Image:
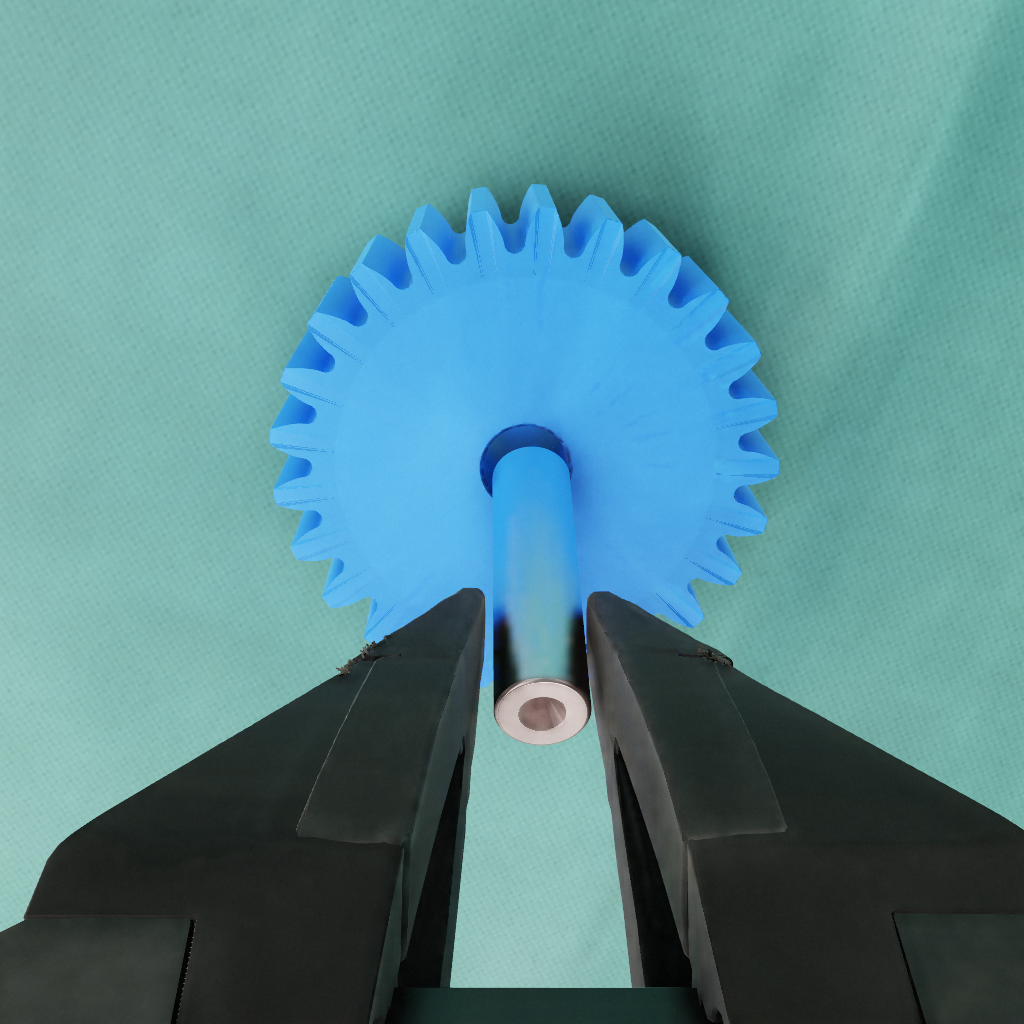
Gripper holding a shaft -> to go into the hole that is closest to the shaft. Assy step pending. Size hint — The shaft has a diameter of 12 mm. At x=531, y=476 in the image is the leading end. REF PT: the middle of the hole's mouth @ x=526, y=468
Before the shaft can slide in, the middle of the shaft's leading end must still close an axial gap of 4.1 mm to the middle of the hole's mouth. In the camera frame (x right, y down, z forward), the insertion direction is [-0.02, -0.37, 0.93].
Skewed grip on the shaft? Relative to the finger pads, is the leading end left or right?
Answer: Left
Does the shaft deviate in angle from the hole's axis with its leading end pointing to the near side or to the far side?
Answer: Near side
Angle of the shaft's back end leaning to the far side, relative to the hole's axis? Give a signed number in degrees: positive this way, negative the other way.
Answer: 15.4
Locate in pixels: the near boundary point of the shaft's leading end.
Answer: x=527, y=444
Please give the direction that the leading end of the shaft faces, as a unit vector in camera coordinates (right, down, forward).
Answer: [-0.02, -0.60, 0.80]
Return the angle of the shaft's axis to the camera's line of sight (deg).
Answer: 35.4 degrees
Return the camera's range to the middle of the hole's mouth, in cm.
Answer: 19.0 cm
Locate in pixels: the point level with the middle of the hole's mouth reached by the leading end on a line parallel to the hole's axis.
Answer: x=530, y=468
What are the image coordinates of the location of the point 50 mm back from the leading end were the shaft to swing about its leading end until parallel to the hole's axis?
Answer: x=547, y=622
